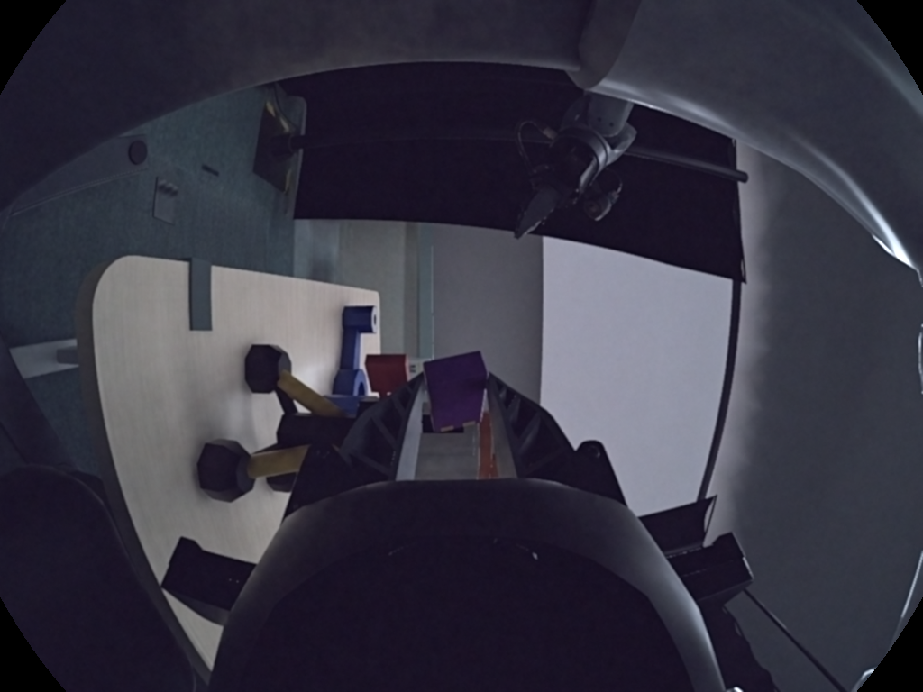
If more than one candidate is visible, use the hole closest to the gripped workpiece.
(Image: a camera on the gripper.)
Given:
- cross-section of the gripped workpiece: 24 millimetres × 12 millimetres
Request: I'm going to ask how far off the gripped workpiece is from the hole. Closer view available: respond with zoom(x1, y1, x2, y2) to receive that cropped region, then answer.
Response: zoom(360, 280, 590, 510)
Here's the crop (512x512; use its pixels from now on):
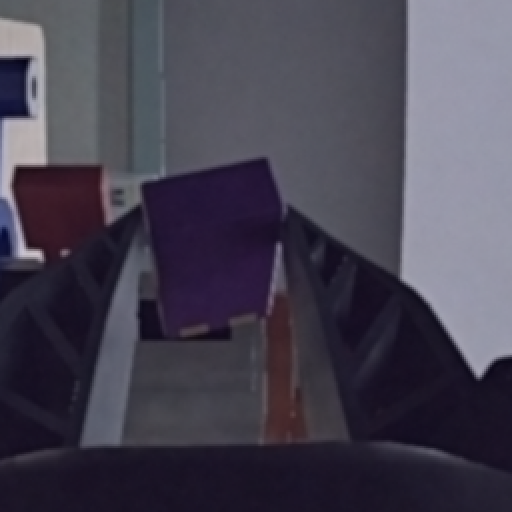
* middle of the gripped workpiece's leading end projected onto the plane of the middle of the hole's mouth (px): [211, 358]
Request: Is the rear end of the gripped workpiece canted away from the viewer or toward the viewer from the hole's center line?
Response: toward
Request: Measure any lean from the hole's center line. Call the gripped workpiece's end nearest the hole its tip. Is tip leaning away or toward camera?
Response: away
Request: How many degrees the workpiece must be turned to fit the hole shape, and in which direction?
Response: 13° clockwise
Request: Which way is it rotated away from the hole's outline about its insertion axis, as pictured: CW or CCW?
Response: CCW
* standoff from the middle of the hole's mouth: 22.1 mm
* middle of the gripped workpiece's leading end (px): [212, 306]
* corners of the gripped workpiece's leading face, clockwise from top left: [154, 294], [256, 271], [270, 318], [166, 342]
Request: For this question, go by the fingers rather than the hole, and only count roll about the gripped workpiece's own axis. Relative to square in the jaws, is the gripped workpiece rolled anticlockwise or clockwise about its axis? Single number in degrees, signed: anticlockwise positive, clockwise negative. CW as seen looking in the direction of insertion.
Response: 14
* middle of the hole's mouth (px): [181, 320]
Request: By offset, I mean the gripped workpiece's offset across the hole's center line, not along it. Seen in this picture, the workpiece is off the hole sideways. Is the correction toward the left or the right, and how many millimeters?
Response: Toward the left, 7.4 mm
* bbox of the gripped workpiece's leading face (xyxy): [154, 271, 270, 342]
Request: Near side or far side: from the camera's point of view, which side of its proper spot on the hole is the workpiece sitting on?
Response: Near side
